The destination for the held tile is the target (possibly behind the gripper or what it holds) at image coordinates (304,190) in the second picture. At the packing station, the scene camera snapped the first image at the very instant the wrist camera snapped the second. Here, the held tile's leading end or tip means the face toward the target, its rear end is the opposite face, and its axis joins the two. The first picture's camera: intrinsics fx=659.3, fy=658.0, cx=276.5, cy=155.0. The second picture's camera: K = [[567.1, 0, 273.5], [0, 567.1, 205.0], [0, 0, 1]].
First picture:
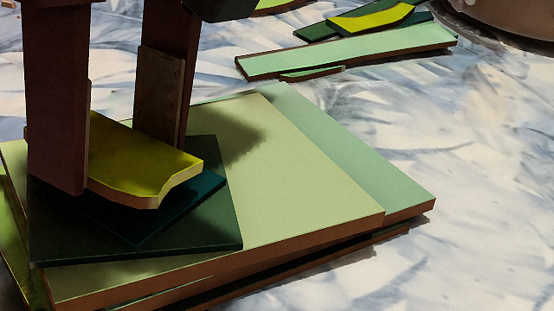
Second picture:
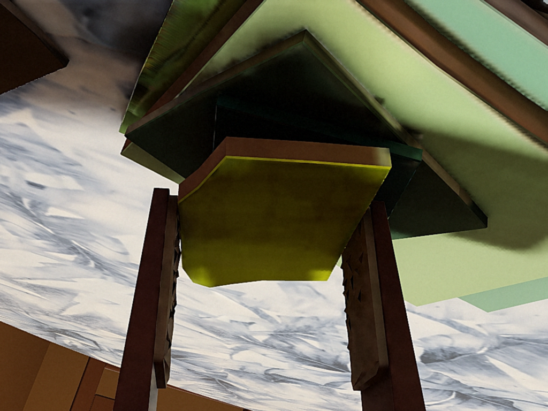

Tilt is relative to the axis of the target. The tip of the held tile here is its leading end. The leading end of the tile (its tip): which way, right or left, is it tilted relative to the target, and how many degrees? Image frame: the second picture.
Left, 13°
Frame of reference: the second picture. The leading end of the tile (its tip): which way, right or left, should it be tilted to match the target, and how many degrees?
Right, 13°
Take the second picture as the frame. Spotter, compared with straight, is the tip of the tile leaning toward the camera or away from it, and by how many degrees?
Away from the camera, 3°
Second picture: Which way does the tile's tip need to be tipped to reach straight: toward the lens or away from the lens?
Toward the lens, by 3°.
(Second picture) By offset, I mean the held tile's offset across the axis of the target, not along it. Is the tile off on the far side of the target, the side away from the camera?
No
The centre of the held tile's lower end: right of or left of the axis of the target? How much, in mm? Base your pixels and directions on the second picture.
8.1 mm left
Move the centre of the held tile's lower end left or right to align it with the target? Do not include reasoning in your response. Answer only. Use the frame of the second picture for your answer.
right
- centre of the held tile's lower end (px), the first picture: [111, 162]
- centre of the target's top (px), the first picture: [131, 179]
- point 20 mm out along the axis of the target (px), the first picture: [129, 137]
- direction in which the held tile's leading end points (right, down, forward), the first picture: [-0.17, 0.90, 0.39]
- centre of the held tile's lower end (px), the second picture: [265, 221]
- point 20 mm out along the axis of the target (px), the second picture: [289, 258]
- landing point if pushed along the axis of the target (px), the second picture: [275, 180]
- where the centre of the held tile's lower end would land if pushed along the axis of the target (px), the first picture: [112, 187]
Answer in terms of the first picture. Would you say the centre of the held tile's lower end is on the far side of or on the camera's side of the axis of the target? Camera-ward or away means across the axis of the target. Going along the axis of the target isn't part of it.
camera's side
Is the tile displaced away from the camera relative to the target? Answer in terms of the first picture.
No
